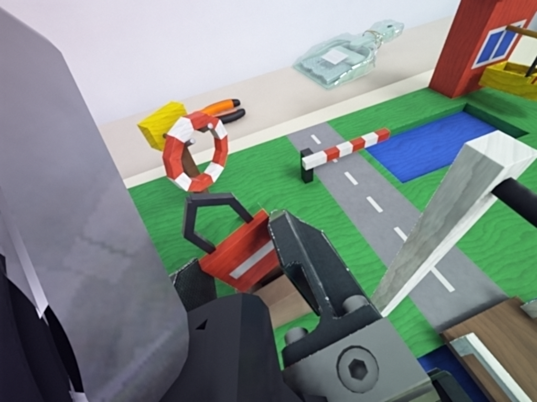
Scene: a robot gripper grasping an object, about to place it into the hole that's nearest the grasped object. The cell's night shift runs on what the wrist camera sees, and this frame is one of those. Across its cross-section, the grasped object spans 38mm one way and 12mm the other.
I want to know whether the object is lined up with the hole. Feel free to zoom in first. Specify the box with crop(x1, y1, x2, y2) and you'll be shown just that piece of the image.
crop(110, 140, 340, 370)
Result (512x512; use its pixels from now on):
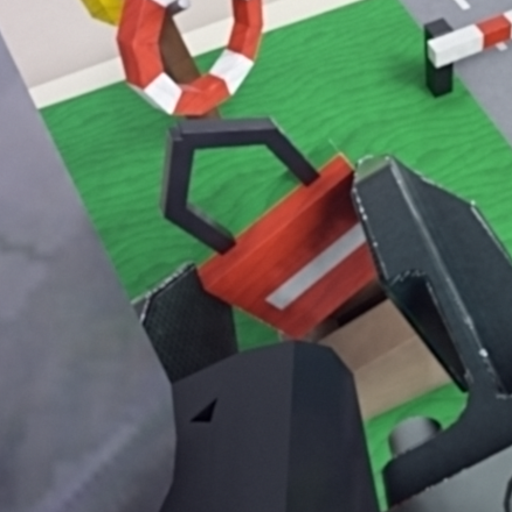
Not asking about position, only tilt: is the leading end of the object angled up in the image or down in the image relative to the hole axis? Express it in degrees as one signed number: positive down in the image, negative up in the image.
5
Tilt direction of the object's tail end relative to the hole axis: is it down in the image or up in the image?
up
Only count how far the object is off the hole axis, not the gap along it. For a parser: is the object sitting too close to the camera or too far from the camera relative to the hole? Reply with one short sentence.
It is too close to the camera.
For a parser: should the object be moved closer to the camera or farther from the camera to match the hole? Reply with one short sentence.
It should be moved farther from the camera.
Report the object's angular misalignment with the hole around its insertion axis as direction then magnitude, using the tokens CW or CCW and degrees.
CCW 11
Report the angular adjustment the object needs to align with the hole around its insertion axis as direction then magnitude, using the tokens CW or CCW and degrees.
CW 11
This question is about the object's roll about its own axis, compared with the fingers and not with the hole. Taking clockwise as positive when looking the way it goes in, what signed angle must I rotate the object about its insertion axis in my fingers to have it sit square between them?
12°
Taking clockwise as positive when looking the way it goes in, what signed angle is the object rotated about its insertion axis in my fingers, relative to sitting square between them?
-12°
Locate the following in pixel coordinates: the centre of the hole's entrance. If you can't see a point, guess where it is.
(363, 287)
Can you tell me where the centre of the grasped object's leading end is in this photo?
(344, 275)
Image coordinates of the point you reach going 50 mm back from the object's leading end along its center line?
(235, 181)
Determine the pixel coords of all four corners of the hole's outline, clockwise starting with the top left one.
(299, 301), (412, 231), (433, 271), (312, 345)
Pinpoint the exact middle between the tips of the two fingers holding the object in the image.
(292, 216)
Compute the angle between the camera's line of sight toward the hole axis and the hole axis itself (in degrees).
30°
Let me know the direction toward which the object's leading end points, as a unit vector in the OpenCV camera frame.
[0.40, 0.55, 0.73]
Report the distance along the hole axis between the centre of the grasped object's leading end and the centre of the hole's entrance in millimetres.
12.6 mm
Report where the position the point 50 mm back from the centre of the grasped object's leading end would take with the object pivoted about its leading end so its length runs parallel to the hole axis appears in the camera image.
(221, 200)
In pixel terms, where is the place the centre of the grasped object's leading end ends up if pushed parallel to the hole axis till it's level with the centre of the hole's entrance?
(365, 288)
